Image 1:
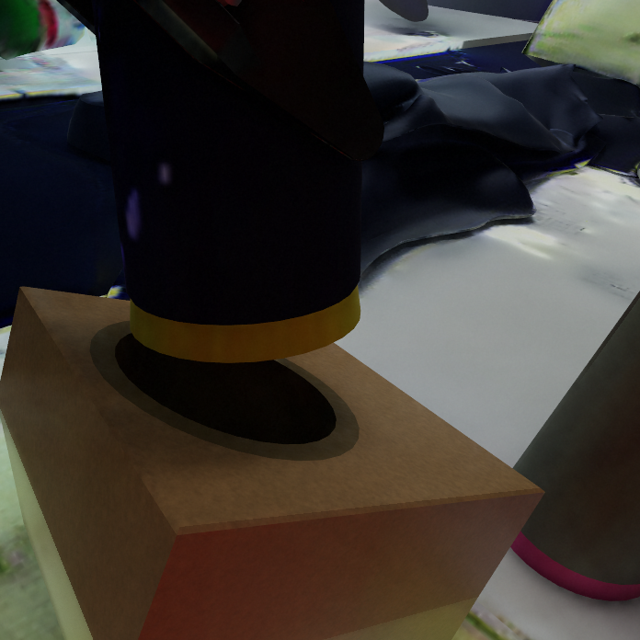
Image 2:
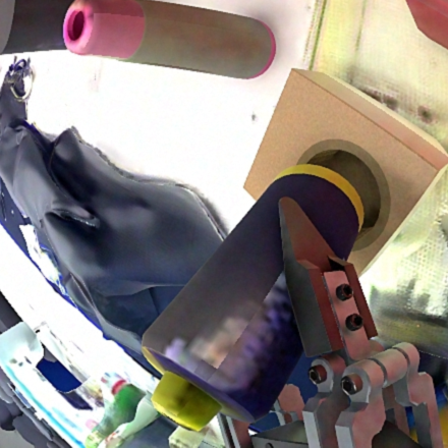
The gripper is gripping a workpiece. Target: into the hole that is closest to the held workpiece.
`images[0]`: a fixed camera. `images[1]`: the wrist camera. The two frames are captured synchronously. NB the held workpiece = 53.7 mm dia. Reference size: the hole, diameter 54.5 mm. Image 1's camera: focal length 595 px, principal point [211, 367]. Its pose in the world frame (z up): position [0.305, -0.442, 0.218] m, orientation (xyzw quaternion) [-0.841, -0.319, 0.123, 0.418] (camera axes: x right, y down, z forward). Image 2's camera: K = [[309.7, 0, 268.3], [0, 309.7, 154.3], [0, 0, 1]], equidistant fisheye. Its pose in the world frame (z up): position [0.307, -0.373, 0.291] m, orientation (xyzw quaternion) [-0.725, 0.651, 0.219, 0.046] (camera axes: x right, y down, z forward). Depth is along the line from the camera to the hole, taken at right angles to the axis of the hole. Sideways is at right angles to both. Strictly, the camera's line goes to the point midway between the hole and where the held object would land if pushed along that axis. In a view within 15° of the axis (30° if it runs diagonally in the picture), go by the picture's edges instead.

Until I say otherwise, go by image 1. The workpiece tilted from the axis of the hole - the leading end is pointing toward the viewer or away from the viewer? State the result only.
Away
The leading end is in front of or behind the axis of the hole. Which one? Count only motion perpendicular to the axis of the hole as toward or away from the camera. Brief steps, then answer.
Image 1: leading end at [243, 312], hole at [227, 378]
Image 2: leading end at [314, 208], hole at [336, 197]
Let g be the gap along the axis, d the offset away from image 1's camera, and s the offset to the right in image 1
s ≈ -1.8 mm
In image 1 it looks 16.1 mm out along the axis: 0.93 g + 0.37 d = 16.1
In image 2 it looks 13.1 mm out along the axis: 0.57 g + 0.81 d - 0.13 s = 13.1
Solving: g = 15.3 mm, d = 5.1 mm
So: Behind
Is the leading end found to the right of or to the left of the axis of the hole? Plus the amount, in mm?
Left, 1.8 mm
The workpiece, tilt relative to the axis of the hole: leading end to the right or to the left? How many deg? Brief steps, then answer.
Leading end at [243, 312]
30 mm back along its center line: [236, 182]
If it were straight, that would be at [288, 187]
The difference has a component of 50.0 px to the left
At about 4.62 px/mm, that's 50.0 / 4.62 = 10.8 mm
Its tail end leans asin(10.8 / 30) = 21° that way, so its leading end points to the right
So: Right, 21°
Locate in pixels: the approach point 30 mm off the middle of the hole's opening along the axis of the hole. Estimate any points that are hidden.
[271, 259]
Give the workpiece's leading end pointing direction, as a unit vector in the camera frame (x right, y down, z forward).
[0.07, 0.89, 0.45]
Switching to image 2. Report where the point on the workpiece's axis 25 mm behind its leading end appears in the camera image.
[297, 237]
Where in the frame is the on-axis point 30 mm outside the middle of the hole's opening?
[304, 211]
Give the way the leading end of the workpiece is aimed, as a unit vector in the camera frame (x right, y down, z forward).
[0.44, -0.42, 0.79]
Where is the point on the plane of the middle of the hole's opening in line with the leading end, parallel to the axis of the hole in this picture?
[329, 202]
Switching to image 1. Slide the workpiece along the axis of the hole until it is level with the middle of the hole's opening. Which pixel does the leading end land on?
[223, 369]
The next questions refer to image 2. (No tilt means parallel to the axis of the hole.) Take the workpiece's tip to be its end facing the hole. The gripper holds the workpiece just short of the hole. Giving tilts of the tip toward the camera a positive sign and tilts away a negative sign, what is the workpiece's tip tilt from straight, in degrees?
-5°
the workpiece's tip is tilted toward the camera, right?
no
